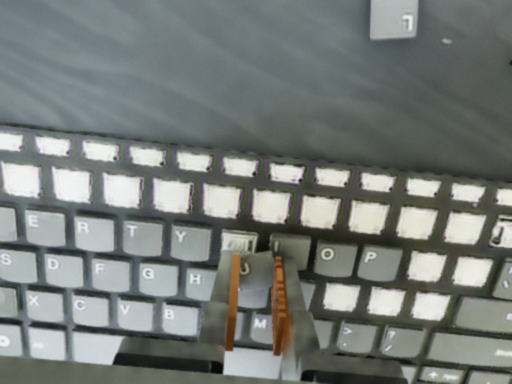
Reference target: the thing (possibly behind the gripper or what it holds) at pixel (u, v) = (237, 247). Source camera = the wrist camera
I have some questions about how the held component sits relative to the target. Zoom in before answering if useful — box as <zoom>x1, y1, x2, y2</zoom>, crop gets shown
<zoom>170, 200, 300, 330</zoom>
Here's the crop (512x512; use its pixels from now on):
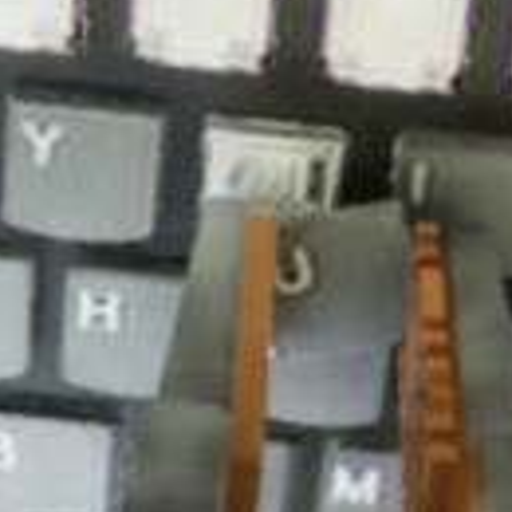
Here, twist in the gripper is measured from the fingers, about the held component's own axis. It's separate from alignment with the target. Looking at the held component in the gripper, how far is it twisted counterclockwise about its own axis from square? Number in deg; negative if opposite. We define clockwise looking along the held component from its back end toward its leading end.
18
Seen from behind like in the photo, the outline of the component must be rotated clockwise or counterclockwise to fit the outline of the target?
clockwise
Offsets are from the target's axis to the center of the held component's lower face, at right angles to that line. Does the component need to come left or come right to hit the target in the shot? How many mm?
Left, 8 mm
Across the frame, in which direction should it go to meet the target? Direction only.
left
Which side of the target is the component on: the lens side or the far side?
the far side
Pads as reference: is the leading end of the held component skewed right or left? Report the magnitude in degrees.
Unclear from this view: somewhere between 6° left and 37° right. A closer look or another angle would help.
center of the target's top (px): [267, 185]
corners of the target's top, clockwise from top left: [204, 119], [343, 134], [329, 248], [193, 234]
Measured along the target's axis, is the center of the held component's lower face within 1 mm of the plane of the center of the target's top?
no
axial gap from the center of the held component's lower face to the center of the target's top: 8 mm
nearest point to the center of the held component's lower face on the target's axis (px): [263, 226]
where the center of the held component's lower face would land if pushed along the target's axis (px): [339, 235]
